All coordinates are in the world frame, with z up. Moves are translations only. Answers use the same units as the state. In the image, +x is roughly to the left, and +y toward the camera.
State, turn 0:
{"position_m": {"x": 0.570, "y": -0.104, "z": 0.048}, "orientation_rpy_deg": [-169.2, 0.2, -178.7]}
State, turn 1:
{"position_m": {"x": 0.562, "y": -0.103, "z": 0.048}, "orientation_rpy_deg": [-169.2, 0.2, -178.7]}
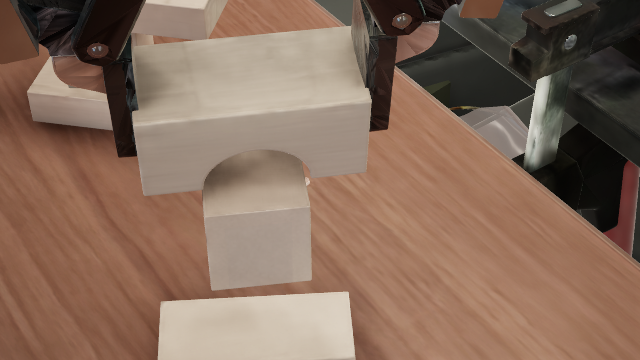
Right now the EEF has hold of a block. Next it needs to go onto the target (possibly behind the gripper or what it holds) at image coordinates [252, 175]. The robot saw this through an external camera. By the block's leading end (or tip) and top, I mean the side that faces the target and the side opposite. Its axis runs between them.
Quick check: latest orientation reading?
[-169.2, 0.2, -178.7]
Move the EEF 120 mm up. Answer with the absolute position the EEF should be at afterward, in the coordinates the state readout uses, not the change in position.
{"x": 0.562, "y": -0.103, "z": 0.168}
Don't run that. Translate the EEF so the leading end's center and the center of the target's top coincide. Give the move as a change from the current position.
{"x": 0.000, "y": 0.005, "z": -0.007}
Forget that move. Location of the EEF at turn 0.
{"x": 0.570, "y": -0.104, "z": 0.048}
